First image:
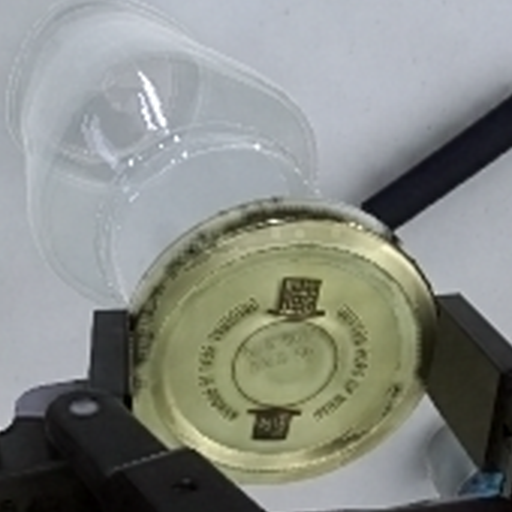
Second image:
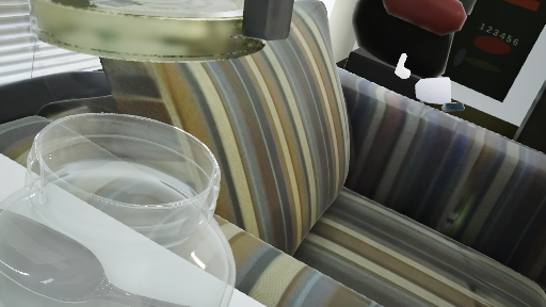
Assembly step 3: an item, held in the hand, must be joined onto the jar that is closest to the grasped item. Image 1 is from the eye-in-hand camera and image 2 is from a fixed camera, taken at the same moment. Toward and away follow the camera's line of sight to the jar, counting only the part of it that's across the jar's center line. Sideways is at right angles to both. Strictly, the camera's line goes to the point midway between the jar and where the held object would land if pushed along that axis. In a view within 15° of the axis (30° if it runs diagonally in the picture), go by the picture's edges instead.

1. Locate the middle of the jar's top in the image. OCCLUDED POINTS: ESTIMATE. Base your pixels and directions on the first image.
(222, 254)
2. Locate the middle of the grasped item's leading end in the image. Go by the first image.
(278, 338)
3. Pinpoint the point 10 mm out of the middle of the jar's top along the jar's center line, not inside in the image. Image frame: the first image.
(235, 272)
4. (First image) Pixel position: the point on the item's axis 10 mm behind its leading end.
(286, 365)
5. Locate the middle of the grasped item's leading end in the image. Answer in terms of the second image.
(153, 33)
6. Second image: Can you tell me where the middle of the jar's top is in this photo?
(132, 153)
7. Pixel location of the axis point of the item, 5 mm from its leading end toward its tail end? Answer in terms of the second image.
(153, 15)
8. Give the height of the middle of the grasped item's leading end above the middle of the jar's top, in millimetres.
40.6 mm
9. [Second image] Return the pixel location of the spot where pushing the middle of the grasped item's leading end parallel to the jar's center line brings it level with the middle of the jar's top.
(130, 152)
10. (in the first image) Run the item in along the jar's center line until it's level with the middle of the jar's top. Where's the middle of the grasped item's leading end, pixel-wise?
(219, 254)
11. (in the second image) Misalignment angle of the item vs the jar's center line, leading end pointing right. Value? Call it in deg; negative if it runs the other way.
+10
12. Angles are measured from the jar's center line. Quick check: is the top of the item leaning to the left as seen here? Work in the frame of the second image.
Yes.
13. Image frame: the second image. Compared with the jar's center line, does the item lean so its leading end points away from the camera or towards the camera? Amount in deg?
Towards, 5°
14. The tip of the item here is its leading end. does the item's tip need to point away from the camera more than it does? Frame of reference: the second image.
yes
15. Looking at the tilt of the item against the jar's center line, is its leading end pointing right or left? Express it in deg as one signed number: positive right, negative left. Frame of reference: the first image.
+10
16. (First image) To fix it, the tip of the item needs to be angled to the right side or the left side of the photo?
It needs to be angled to the left side.
